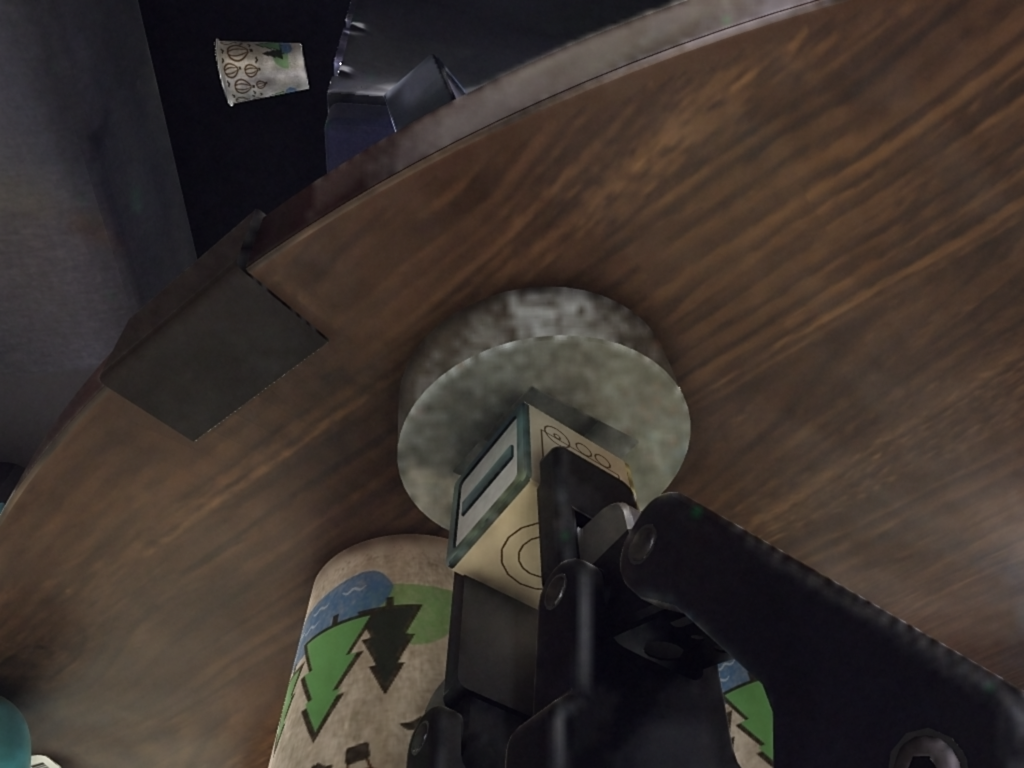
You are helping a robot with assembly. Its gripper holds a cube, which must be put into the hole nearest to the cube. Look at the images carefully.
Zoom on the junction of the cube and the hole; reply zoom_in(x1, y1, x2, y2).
zoom_in(450, 300, 790, 640)
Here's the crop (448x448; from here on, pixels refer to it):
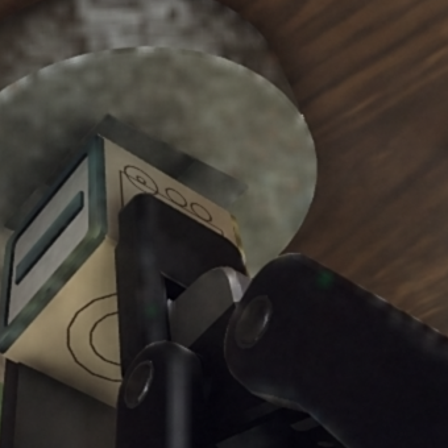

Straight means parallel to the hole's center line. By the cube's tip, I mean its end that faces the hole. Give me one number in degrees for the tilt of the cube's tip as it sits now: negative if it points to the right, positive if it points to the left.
-4°

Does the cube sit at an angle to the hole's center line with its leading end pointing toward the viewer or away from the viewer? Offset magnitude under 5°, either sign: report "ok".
Away

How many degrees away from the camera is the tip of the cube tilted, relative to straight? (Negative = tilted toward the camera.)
11°

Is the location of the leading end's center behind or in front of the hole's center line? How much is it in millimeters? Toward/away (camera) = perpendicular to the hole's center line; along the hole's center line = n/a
In front, 0.4 mm

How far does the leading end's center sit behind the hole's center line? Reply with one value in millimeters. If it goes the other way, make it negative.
-0.4

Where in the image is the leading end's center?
(119, 228)

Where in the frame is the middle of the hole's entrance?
(126, 206)

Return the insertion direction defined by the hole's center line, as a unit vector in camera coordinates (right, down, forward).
[-0.10, -0.63, 0.77]

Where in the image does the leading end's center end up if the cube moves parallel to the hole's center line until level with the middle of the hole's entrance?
(115, 206)
